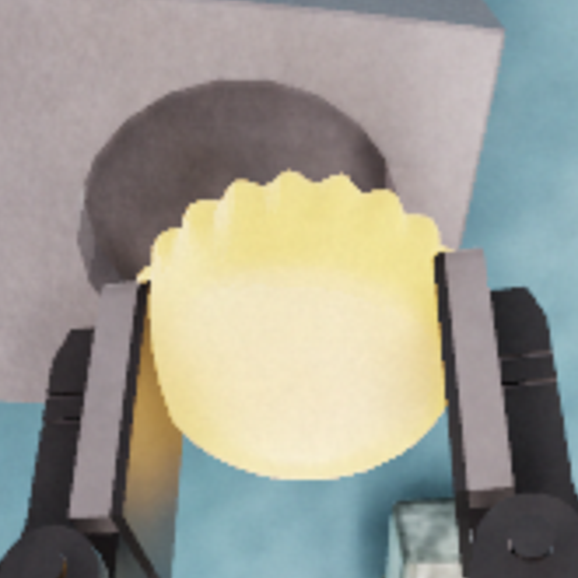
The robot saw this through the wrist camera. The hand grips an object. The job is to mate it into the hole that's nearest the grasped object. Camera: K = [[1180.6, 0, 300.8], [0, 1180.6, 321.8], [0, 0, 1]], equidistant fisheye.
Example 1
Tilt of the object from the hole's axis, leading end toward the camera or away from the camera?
Toward

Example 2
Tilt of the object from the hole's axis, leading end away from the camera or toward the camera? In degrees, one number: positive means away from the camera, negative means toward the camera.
-7

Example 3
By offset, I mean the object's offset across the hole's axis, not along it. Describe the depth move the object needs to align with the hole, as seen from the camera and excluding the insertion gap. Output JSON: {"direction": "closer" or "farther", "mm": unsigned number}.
{"direction": "closer", "mm": 3.9}

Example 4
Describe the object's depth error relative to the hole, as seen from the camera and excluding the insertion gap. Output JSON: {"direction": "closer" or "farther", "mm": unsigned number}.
{"direction": "farther", "mm": 3.9}

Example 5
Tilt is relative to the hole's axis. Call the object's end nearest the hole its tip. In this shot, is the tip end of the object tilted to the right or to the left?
It's tilted to the right.

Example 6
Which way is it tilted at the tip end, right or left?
right

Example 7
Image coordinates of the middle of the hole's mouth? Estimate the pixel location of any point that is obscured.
(239, 231)

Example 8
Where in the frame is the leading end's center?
(305, 299)

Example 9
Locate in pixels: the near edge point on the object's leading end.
(289, 165)

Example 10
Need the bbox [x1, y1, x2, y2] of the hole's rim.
[77, 79, 399, 365]

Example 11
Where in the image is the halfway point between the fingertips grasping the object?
(301, 340)

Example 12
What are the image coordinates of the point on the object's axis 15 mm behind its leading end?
(301, 370)

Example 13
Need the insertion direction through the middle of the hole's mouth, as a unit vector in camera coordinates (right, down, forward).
[-0.08, -0.53, 0.84]

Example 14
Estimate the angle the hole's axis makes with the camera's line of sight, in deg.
28°

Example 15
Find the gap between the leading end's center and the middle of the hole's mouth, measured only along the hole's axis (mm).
15.5 mm

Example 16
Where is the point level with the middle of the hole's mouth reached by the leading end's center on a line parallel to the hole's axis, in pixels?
(296, 247)

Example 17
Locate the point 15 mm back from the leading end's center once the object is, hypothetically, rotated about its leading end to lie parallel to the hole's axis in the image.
(314, 359)
